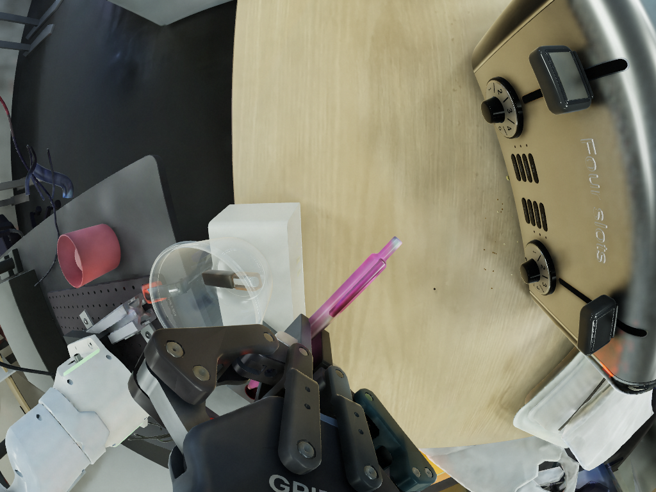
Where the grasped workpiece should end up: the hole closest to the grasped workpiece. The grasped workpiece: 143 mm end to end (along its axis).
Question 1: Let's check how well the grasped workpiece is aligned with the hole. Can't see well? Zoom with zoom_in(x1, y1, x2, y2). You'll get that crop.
zoom_in(190, 340, 290, 440)
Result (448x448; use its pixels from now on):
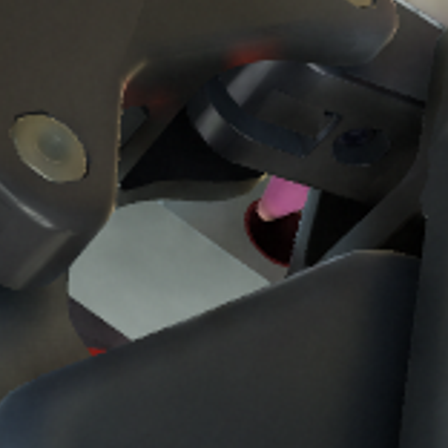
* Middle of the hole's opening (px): [281, 232]
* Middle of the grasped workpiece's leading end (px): [263, 214]
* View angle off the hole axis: 41°
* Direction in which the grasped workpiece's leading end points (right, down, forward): [-0.65, 0.72, 0.23]
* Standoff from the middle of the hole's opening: 3.4 mm
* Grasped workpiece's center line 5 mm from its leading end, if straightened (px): [279, 201]
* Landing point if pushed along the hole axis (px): [253, 222]

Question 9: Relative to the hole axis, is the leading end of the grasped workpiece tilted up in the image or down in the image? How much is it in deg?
Down, 2°

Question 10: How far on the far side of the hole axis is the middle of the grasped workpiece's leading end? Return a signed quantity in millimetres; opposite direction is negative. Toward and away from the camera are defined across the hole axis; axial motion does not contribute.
-3.2
